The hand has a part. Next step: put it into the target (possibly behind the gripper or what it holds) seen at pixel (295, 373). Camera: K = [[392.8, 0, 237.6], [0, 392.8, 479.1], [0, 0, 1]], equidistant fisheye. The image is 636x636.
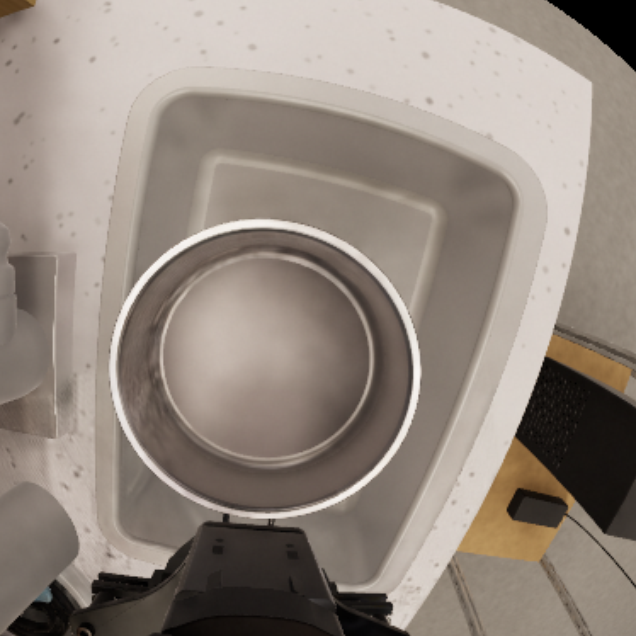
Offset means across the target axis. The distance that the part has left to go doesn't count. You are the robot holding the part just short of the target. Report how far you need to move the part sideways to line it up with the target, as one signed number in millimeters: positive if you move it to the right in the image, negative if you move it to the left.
+11.6 mm
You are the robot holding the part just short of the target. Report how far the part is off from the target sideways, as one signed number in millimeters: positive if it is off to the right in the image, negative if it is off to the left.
-11.6 mm
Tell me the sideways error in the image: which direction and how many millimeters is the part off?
Left, 11.6 mm
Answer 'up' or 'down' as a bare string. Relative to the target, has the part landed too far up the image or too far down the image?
up
